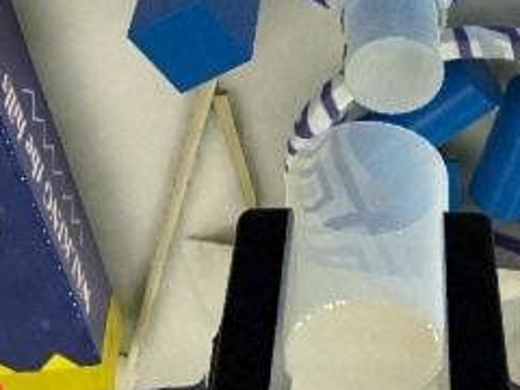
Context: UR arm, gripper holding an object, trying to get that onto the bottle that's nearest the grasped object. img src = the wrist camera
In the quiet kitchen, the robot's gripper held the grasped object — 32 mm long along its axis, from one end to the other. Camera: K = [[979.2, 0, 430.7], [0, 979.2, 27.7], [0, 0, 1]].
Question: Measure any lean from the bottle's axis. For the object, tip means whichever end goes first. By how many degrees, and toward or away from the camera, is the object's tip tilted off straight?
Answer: 1.6 degrees, away from the camera.
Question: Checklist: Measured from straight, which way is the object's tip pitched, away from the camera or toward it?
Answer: The tip is pitched 1.6° away from the camera.
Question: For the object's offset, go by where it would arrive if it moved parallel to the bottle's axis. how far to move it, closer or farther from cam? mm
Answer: closer, 1.4 mm
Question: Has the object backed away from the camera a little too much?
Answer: Yes
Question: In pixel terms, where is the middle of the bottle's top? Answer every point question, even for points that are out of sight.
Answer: (394, 77)
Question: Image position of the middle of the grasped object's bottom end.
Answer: (367, 182)
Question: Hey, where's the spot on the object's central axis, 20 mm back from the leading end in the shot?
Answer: (365, 284)
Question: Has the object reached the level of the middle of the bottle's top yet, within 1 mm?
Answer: no
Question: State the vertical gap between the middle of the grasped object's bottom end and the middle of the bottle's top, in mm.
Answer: 23.5
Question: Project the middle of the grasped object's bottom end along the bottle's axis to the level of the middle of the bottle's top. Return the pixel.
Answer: (367, 84)
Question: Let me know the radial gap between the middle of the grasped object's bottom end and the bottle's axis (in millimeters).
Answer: 4.8
